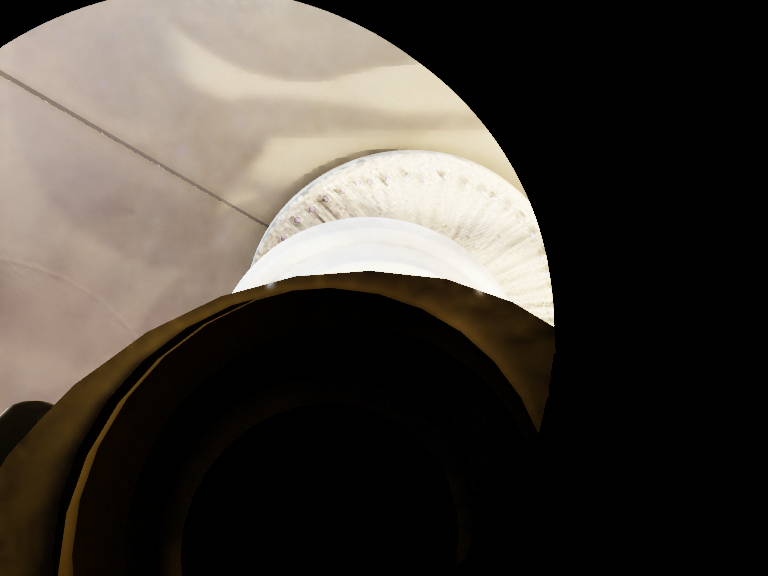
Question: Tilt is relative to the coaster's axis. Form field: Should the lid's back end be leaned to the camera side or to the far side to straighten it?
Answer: The back end should be leaned 7° to the far side.

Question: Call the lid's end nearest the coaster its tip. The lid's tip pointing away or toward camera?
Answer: away

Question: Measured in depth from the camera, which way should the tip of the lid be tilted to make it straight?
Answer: Toward the camera

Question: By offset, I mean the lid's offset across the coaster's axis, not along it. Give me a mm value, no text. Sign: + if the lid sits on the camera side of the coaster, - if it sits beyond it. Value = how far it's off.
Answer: -3.6

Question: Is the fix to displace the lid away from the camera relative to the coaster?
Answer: No

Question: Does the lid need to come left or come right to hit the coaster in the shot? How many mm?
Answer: Right, 15.5 mm
